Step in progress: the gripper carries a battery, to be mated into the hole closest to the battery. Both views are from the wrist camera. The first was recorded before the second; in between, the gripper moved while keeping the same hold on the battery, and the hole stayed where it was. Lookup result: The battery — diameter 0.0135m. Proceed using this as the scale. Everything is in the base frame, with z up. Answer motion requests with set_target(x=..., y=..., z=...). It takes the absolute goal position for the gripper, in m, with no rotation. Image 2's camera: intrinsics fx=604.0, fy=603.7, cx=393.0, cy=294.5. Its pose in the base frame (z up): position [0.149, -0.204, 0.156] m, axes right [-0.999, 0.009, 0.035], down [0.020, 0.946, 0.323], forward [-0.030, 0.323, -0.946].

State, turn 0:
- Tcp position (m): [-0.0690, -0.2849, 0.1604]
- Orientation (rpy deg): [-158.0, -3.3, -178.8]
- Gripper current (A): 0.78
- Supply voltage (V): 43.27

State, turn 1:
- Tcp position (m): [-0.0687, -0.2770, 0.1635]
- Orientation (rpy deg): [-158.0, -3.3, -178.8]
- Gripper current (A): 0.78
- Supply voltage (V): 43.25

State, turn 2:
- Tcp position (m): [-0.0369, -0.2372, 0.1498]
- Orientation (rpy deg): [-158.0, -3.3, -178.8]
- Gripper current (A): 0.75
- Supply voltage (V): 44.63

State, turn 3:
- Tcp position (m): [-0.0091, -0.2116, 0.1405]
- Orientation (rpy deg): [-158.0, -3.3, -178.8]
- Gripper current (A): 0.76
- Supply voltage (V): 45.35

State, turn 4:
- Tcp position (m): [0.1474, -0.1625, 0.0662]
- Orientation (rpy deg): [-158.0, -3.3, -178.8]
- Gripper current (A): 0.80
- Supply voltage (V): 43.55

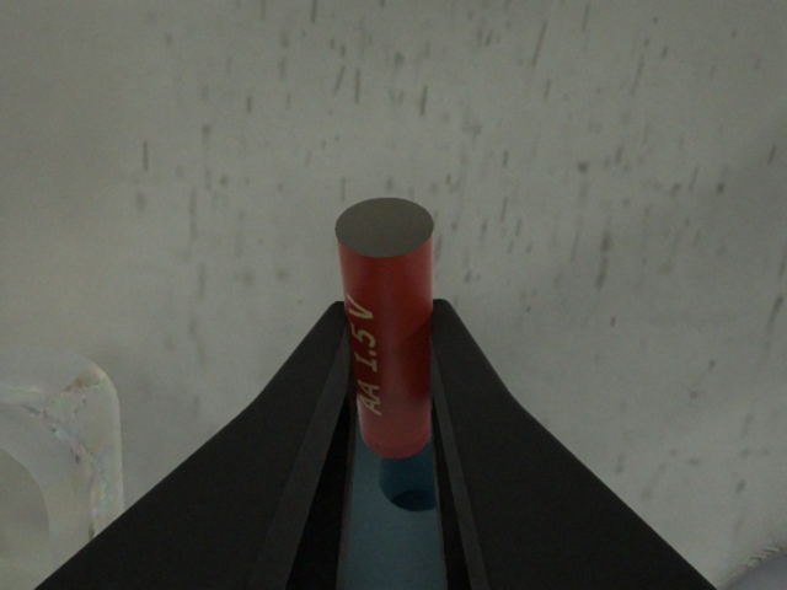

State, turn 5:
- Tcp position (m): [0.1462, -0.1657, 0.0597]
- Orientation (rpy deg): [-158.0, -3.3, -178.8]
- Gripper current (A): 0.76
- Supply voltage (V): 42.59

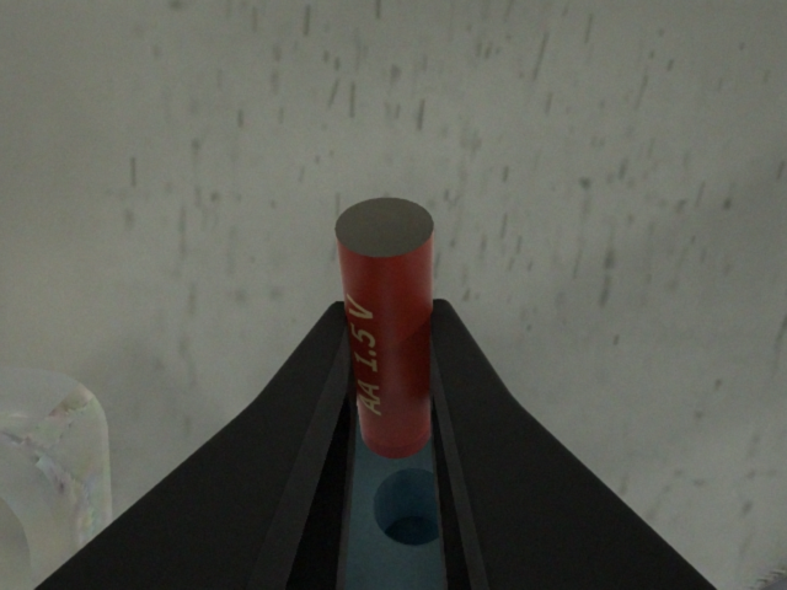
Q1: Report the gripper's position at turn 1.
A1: [-0.0687, -0.2770, 0.1635]
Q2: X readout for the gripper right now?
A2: 0.1462
